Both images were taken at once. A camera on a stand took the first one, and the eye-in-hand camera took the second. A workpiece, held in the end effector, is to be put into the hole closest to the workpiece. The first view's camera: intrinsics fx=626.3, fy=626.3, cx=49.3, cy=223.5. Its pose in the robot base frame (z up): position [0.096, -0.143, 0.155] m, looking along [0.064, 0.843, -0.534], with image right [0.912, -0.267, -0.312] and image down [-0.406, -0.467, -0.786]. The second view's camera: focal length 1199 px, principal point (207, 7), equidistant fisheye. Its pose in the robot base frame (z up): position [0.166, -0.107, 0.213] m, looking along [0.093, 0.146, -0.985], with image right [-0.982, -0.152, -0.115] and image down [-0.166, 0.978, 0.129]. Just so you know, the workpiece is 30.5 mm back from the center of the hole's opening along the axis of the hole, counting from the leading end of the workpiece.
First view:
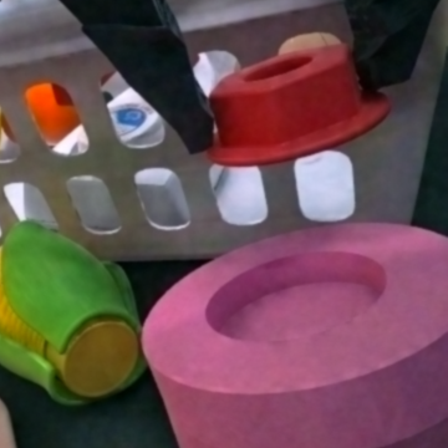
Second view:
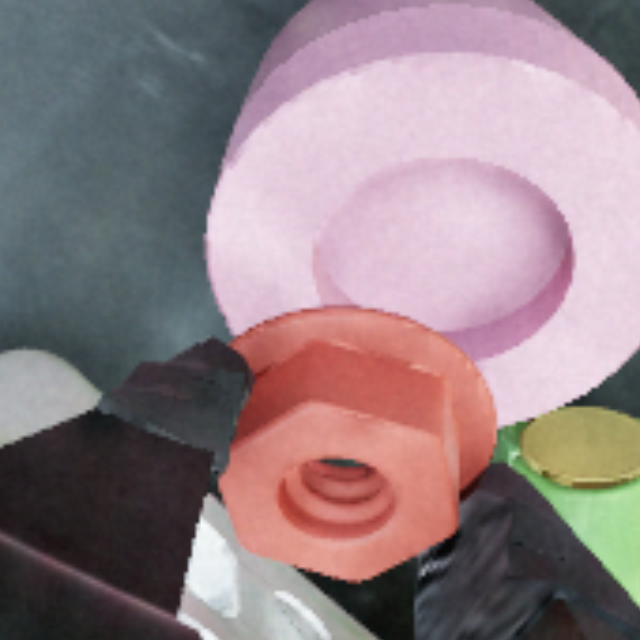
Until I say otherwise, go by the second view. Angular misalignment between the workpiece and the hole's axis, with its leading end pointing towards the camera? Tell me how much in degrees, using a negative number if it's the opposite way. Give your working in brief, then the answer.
Leading end at (345, 423)
10 mm back along its center line: (338, 483)
If it were straight, that would be at (338, 487)
The difference has a component of 4.2 px nearer to the camera
At about 6.06 px/mm, that's 4.2 / 6.06 = 0.7 mm
Its back end leans asin(0.7 / 10) = 4° that way, so its leading end points further from the camera
Answer: -4
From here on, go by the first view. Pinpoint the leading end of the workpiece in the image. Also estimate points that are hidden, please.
(292, 131)
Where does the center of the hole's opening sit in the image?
(290, 292)
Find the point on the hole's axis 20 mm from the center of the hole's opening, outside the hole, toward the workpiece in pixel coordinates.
(261, 204)
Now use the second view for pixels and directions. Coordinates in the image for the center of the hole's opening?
(443, 268)
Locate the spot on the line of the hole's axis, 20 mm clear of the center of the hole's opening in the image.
(443, 368)
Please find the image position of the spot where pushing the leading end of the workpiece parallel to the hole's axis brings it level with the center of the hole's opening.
(359, 262)
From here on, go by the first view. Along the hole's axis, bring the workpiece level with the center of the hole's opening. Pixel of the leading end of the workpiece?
(334, 268)
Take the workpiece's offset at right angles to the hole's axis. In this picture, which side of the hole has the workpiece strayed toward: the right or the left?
It has strayed toward the right.
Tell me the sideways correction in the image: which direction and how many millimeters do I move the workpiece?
Left, 9.5 mm
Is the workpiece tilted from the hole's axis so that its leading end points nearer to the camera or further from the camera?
further
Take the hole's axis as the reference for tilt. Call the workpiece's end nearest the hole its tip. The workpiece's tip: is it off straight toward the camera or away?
Away, by 3°.
